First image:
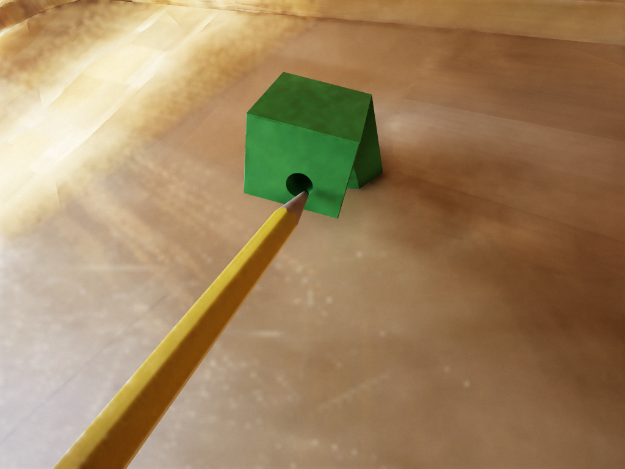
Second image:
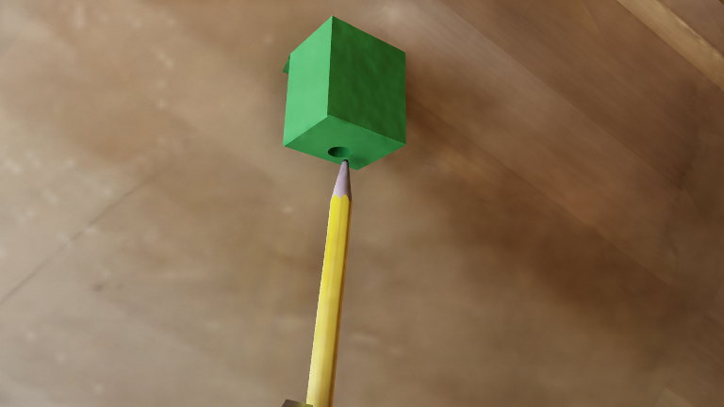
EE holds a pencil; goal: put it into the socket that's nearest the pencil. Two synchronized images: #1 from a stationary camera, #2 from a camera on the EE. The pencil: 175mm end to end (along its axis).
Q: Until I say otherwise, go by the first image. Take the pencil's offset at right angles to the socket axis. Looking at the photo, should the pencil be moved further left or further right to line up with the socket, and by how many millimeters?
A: Further left, 2.8 mm
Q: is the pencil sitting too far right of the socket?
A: yes
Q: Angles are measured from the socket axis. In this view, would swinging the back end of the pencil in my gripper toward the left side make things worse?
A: Yes
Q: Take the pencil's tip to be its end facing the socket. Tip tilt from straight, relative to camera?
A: 4° away from the camera.
